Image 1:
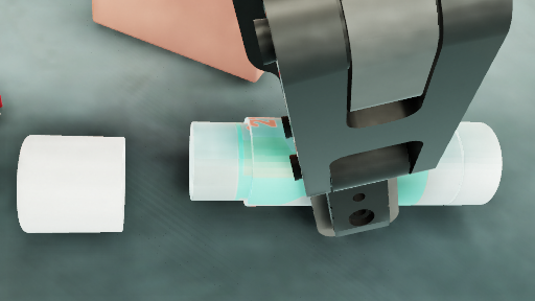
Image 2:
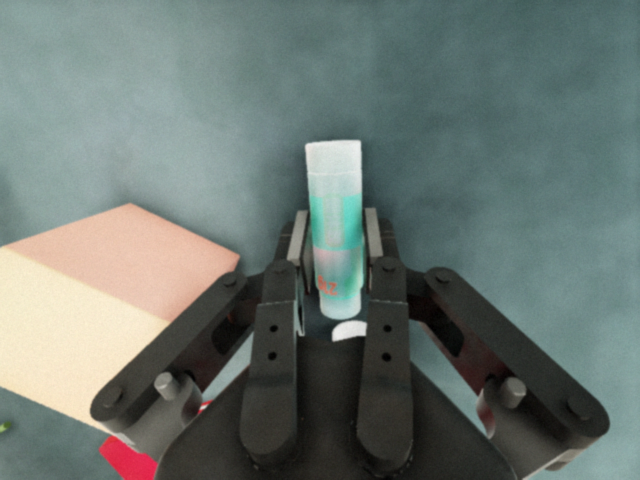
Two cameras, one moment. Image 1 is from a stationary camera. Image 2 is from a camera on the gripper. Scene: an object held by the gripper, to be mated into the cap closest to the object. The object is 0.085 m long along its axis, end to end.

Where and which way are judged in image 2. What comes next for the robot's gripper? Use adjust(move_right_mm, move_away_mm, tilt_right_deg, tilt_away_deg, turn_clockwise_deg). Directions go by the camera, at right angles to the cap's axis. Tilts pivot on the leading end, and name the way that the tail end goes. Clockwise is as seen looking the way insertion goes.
adjust(6.6, 2.3, -1, 1, 0)
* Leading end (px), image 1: (191, 161)
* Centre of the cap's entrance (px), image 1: (123, 184)
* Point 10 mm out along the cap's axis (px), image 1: (162, 184)
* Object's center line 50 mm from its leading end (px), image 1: (366, 162)
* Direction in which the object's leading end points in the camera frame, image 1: [-0.98, -0.01, -0.18]
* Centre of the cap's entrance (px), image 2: (353, 332)
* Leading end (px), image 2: (340, 308)
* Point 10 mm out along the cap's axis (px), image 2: (353, 317)
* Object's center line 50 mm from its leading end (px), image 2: (336, 218)
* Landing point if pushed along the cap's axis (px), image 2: (342, 335)
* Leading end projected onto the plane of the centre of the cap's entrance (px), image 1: (124, 159)
